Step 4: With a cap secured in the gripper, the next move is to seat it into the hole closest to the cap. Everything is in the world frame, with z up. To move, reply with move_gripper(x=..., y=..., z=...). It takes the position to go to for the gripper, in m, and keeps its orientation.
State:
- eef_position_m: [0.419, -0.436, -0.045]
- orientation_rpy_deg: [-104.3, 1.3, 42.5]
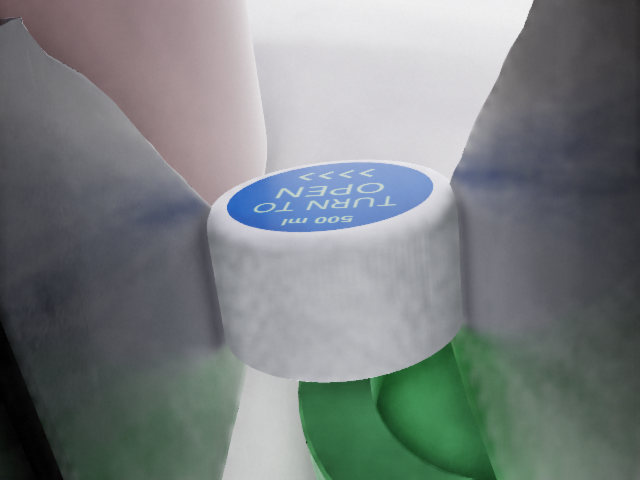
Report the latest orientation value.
[-104.3, 1.3, 42.5]
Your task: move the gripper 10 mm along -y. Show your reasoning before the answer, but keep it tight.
Now at [0.419, -0.436, -0.045]
Move by [0.000, -0.010, 0.000]
x: 0.419 + 0.000 = 0.419
y: -0.436 - 0.010 = -0.446
z: -0.045 + 0.000 = -0.045
=> move_gripper(x=0.419, y=-0.446, z=-0.045)
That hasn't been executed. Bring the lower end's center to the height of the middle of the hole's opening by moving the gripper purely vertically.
move_gripper(x=0.419, y=-0.436, z=-0.062)
